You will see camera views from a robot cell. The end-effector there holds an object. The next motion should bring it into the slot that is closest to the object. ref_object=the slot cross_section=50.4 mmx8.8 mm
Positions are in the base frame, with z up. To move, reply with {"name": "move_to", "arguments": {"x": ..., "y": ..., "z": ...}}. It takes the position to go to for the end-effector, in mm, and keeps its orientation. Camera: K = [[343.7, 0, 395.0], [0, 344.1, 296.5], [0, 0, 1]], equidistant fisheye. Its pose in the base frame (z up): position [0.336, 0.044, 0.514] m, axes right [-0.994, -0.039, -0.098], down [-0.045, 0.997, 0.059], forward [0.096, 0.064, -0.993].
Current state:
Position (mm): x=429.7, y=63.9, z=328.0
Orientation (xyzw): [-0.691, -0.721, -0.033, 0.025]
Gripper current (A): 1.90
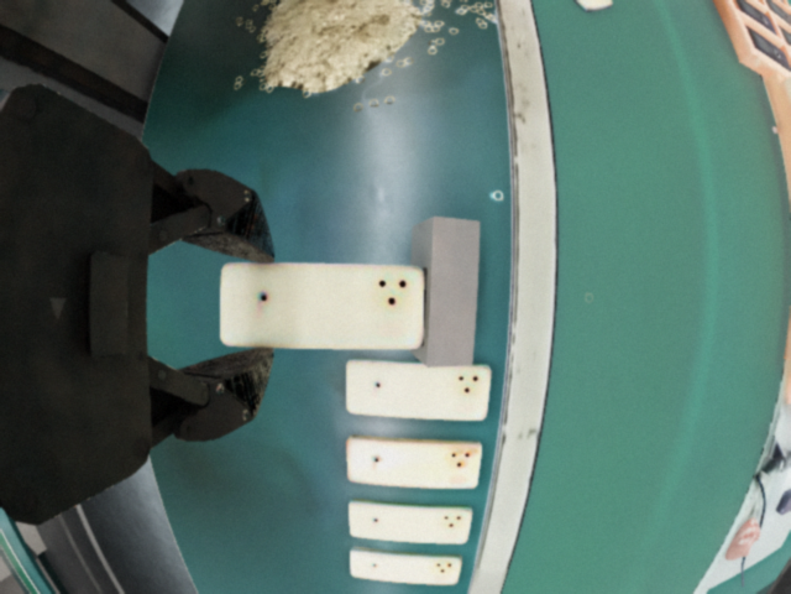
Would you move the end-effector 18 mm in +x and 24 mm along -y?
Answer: {"name": "move_to", "arguments": {"x": 447.7, "y": 39.9, "z": 328.0}}
